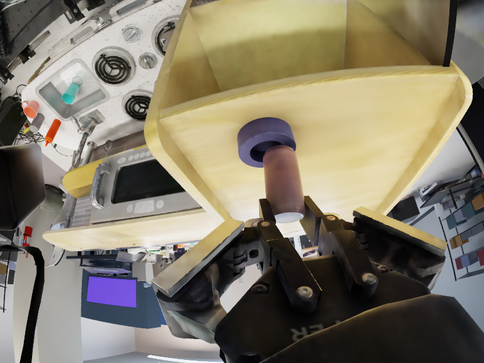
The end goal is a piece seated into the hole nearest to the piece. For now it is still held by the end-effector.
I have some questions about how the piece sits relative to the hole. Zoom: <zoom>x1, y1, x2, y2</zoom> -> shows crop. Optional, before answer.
<zoom>230, 90, 370, 230</zoom>
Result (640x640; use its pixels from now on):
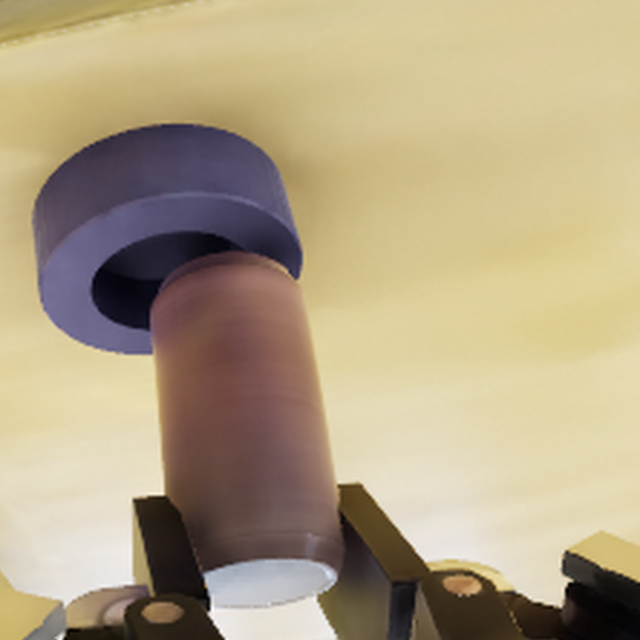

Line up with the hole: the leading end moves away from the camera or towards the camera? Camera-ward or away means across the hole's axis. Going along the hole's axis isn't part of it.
Towards

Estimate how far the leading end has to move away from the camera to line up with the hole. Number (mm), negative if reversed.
-4.3

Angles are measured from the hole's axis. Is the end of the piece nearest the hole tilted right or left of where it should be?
right

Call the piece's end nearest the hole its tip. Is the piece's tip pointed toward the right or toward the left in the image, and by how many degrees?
Toward the right, 4°

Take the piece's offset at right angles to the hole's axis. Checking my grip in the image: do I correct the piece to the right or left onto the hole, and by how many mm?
Left, 8.8 mm

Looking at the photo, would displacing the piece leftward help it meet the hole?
Yes

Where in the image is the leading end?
(225, 292)

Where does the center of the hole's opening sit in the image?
(172, 283)

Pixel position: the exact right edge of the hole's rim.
(253, 268)

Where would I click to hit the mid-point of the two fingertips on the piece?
(246, 536)

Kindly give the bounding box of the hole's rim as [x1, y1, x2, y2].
[91, 231, 253, 330]

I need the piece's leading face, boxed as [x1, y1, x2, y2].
[155, 249, 294, 330]

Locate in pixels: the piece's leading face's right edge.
(295, 282)

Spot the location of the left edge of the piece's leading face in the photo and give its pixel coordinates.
(156, 302)

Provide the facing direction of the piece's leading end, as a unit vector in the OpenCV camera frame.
[-0.02, -0.88, 0.48]

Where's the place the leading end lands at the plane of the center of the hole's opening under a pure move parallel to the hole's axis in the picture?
(224, 288)

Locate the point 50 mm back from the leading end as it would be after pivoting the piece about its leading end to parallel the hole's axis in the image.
(279, 557)
